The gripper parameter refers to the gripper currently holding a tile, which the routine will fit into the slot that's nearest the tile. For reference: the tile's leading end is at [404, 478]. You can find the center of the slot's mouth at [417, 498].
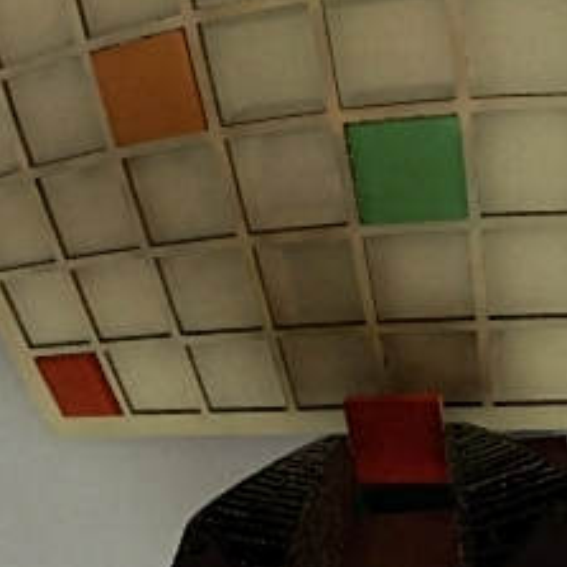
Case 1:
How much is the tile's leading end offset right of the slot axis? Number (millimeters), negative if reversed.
-2.5
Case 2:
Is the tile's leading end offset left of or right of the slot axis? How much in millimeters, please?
Left, 2.5 mm
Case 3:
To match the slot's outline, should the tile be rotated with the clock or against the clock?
against
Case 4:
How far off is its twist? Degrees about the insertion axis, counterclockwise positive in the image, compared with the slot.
-10
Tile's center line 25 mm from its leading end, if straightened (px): [392, 408]
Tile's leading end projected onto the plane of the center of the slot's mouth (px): [407, 497]
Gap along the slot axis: 7.8 mm
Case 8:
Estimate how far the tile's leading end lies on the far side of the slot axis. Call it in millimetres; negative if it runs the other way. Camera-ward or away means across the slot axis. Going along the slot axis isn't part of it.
+0.8
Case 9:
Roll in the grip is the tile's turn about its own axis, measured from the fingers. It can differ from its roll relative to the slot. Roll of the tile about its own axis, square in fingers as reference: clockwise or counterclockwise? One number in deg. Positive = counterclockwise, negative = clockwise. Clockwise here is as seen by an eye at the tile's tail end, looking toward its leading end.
-10
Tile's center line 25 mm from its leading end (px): [391, 398]
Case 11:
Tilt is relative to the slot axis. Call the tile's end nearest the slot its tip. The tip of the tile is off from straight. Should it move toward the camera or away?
away
